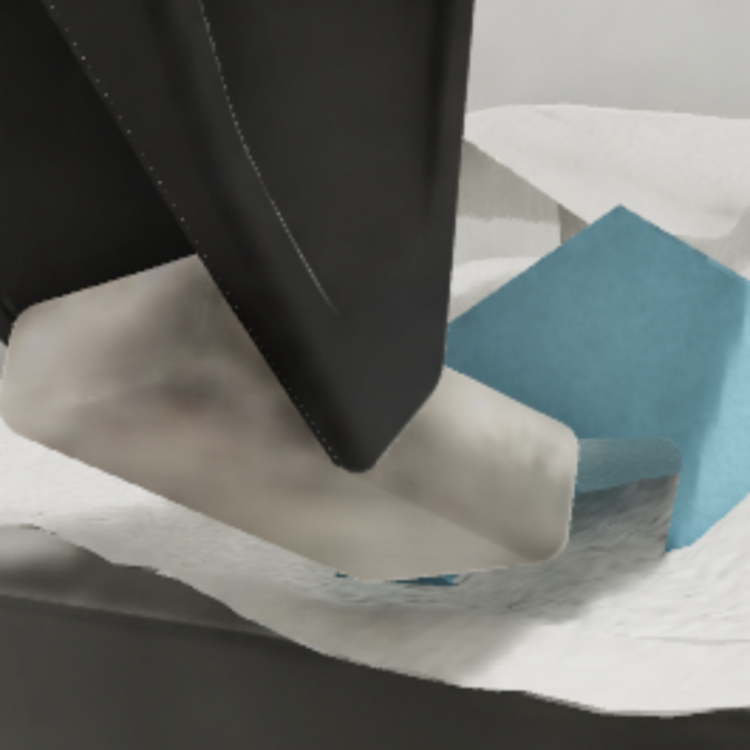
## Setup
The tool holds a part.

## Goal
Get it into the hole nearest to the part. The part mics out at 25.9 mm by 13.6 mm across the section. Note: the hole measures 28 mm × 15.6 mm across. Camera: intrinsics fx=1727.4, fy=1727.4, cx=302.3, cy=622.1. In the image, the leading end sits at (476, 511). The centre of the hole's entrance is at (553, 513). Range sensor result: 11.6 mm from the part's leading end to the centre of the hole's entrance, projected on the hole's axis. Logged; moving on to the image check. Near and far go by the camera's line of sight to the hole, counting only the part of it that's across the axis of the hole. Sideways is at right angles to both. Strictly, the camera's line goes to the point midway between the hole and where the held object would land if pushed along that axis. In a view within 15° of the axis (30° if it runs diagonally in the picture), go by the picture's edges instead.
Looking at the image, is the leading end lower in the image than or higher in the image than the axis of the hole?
Lower
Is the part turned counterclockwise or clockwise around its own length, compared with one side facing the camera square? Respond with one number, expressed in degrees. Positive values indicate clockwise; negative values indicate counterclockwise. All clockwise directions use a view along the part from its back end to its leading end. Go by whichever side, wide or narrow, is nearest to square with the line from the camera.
-25.4
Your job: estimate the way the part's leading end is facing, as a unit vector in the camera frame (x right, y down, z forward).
[0.68, 0.24, 0.69]
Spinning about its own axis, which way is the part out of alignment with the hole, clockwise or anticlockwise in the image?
It's out anticlockwise.
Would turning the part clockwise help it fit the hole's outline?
Yes.
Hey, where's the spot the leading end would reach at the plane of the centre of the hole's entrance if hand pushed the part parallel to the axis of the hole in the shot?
(547, 545)
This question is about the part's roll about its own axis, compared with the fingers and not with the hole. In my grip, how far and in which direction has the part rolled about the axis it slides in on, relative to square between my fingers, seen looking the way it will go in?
6.7° counterclockwise
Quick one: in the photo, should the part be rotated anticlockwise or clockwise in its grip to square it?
It should be rotated clockwise in its grip.
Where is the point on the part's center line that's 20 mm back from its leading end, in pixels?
(336, 447)
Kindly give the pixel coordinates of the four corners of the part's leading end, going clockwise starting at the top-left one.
(386, 466), (589, 432), (577, 564), (372, 586)
